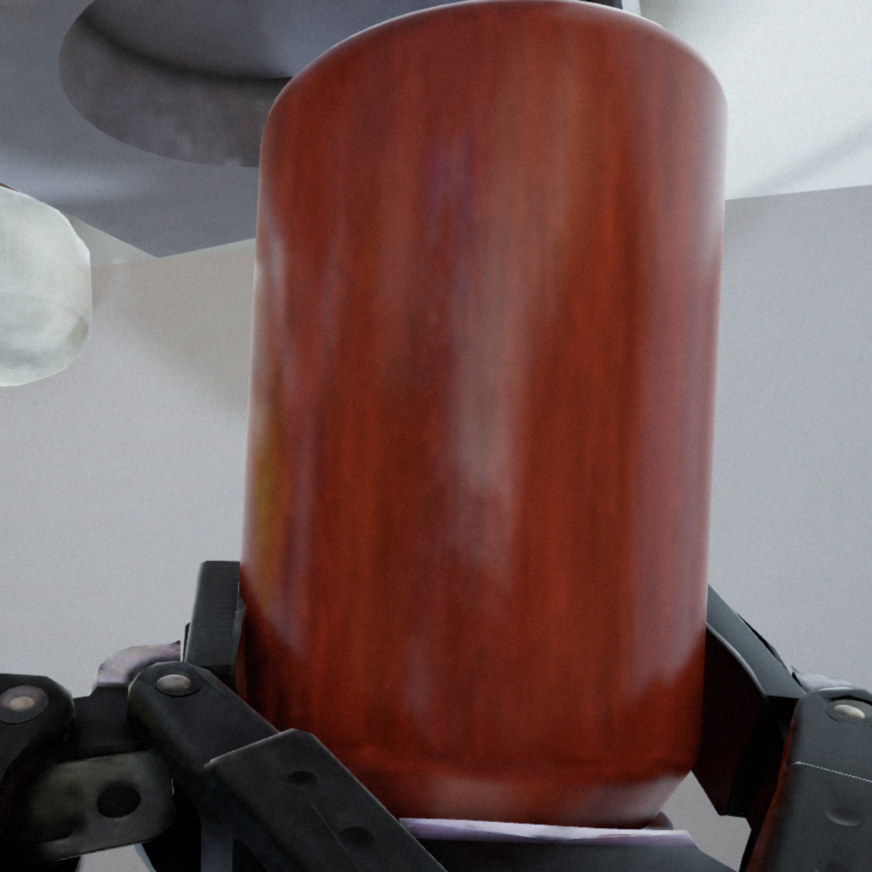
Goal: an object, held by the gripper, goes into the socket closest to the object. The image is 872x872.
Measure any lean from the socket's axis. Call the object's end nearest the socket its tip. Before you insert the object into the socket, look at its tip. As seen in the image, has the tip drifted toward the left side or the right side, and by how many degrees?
The right side, 5 degrees

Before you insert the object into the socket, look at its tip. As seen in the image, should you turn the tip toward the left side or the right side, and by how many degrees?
The left side, 5 degrees

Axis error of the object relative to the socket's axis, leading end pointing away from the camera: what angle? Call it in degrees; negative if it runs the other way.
5

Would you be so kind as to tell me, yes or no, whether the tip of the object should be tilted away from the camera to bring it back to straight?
No

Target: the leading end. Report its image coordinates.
(483, 129)

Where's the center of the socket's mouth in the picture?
(283, 77)

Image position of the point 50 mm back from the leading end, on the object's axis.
(468, 436)

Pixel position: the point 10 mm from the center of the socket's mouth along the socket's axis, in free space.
(286, 140)

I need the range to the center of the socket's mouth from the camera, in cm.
17.7 cm

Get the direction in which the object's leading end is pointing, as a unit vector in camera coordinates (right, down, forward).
[0.05, -1.00, 0.01]

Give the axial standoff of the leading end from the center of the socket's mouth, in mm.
11.3 mm

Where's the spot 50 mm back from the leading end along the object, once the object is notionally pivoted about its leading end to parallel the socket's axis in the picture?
(495, 439)

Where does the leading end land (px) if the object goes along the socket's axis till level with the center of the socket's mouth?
(480, 57)
